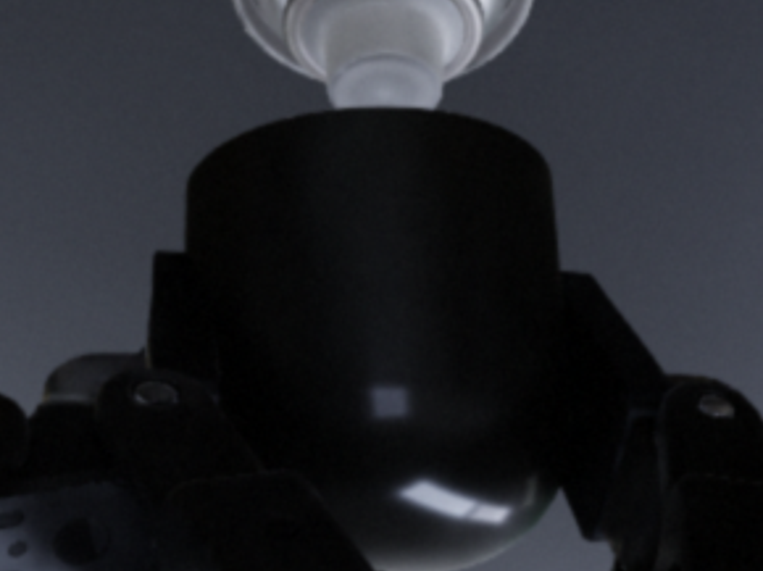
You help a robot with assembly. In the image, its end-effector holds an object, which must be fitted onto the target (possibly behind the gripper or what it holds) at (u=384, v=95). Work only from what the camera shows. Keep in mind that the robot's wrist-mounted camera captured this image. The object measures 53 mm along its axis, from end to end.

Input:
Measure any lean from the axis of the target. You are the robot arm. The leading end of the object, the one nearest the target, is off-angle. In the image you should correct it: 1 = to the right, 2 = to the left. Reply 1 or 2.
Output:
1
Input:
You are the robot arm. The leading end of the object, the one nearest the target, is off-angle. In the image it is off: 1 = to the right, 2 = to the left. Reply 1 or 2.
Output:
2
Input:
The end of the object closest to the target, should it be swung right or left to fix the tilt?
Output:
It should be swung right.
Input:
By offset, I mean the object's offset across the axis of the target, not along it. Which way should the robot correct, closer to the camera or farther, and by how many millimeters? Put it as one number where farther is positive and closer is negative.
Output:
+1.5 mm
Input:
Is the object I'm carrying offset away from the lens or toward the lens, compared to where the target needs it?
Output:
It's offset toward the lens.
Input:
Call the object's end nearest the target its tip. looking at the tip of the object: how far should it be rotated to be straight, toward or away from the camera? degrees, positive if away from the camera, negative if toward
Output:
+11°
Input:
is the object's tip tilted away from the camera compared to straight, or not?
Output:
no
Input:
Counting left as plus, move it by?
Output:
-2.4 mm
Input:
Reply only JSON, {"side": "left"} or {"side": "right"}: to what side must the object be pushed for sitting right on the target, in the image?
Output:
{"side": "right"}
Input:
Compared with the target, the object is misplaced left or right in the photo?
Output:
Left
